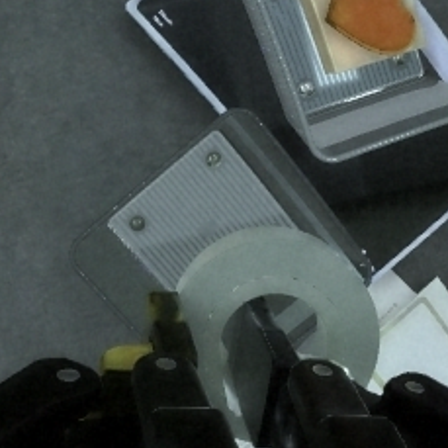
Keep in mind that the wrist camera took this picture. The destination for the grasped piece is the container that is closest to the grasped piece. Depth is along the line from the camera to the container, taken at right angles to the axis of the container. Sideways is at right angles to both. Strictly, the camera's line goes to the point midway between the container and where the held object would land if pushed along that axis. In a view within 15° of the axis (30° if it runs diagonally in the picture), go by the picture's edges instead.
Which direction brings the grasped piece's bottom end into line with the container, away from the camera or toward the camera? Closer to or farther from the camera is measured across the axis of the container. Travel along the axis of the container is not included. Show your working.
Leading end at [268, 323], container at [226, 265]
Gap along the axis ≈ 104.6 mm
Pushed straight in, it lands at [220, 237]
Its miss has a component of 27.6 px toward the camera
Scale that way ≈ 2.31 px/mm
Offset = 27.6 / 2.31 = 11.9 mm
Answer: away
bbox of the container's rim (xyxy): [65, 104, 375, 409]
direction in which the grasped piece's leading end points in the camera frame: [0.15, -0.27, 0.95]
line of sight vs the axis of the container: 17 degrees
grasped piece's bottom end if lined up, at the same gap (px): [274, 365]
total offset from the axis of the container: 12.5 mm
